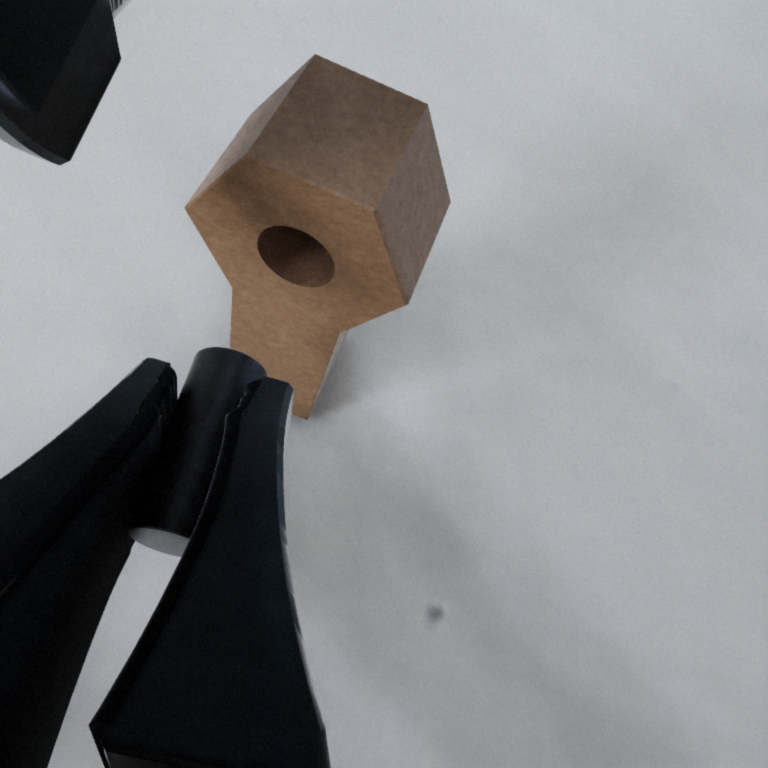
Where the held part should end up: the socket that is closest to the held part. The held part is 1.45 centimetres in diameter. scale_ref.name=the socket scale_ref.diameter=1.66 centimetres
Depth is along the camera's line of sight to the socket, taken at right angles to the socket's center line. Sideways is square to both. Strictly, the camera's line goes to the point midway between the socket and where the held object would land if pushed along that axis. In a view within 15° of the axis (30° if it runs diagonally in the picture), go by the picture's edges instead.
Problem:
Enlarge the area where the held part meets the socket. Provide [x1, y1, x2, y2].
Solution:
[80, 120, 510, 550]
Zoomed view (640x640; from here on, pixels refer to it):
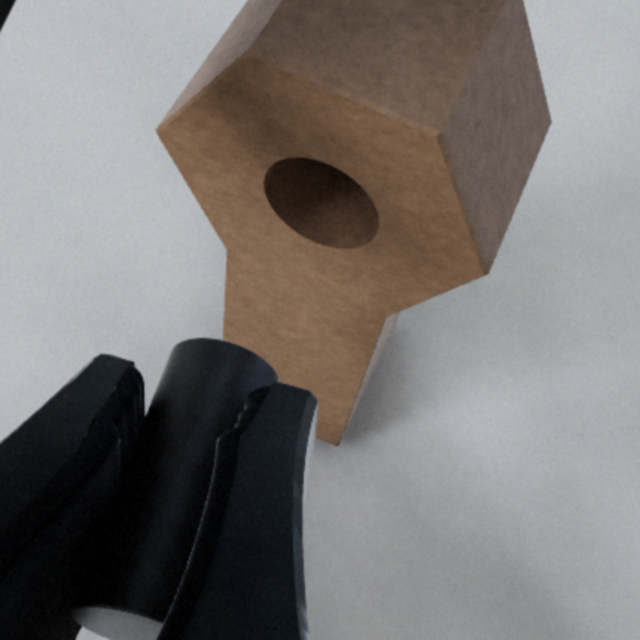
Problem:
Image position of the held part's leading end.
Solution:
(225,369)
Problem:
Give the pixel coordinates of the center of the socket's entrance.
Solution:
(321,205)
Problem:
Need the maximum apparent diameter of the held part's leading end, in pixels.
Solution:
114
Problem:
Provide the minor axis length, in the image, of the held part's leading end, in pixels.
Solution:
55
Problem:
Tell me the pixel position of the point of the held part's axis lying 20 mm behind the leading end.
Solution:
(176,507)
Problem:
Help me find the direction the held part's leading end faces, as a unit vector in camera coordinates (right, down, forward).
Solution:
[0.18, -0.83, 0.52]
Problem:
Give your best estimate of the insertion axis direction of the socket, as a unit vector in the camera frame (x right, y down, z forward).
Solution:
[0.32, -0.79, 0.52]
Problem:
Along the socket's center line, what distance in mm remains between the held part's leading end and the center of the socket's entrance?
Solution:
23.9 mm
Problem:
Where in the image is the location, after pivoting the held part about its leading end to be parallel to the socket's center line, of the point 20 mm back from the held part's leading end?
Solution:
(152,500)
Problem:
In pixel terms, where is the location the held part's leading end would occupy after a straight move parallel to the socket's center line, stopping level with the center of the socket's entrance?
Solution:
(299,237)
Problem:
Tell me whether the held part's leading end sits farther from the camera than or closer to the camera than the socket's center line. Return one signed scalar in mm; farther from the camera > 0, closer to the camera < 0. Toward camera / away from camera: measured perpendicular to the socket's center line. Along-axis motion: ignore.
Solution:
9.1
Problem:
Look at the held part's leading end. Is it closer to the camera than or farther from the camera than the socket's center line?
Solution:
farther
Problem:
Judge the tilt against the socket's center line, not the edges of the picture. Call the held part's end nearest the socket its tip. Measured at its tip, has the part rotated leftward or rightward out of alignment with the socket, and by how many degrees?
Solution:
Leftward, 8°
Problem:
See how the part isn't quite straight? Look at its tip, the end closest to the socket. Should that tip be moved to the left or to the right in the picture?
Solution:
Right
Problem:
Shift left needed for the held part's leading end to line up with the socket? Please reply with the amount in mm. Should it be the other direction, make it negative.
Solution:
-0.5
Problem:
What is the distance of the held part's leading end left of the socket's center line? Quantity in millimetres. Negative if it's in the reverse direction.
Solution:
0.5
